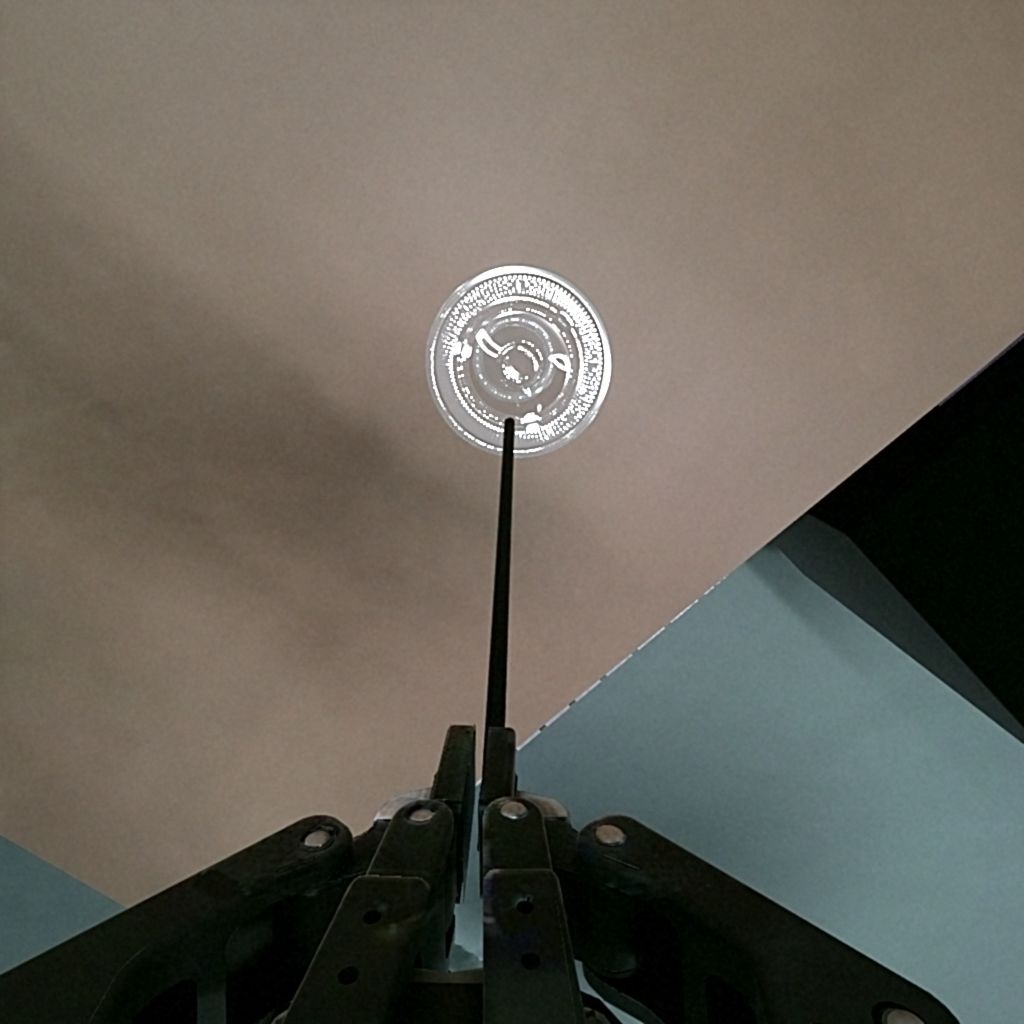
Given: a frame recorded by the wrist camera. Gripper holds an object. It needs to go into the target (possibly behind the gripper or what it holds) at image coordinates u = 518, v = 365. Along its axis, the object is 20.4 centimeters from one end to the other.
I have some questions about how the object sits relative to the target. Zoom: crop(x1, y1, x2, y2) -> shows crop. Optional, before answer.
crop(310, 240, 770, 700)
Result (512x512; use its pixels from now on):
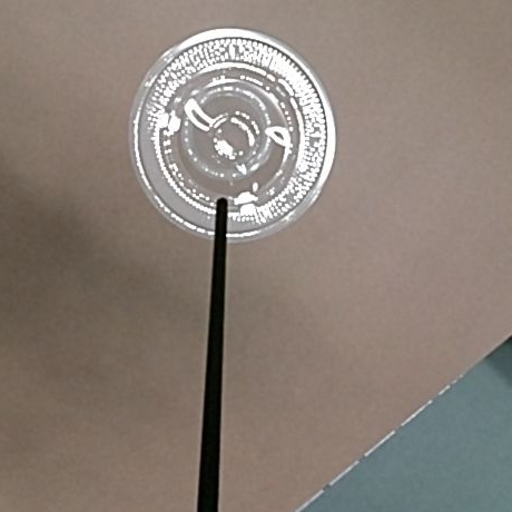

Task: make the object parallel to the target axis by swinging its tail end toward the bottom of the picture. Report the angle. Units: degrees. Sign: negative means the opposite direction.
-22

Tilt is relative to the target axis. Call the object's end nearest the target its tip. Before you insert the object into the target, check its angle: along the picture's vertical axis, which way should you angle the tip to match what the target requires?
Down

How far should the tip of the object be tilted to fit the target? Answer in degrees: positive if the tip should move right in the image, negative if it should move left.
-2°

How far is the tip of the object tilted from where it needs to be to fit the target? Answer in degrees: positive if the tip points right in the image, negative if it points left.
+2°

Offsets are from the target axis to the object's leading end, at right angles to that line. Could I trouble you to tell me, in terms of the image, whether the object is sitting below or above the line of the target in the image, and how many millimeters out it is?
Below, 28.2 mm

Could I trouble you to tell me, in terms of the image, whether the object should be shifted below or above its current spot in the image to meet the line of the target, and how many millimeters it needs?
Above, 28.2 mm

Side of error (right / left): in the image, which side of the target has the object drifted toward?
Left
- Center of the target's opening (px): (232,140)
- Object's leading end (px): (222,202)
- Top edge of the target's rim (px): (232,37)
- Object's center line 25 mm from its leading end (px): (220,230)
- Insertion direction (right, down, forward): [-0.01, -0.29, 0.96]

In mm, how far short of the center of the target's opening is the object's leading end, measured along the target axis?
Unclear when looking along the axis: roughly 4 to 35 mm. A look from the side would help.
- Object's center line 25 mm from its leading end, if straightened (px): (222,210)
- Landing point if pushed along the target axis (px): (221,199)
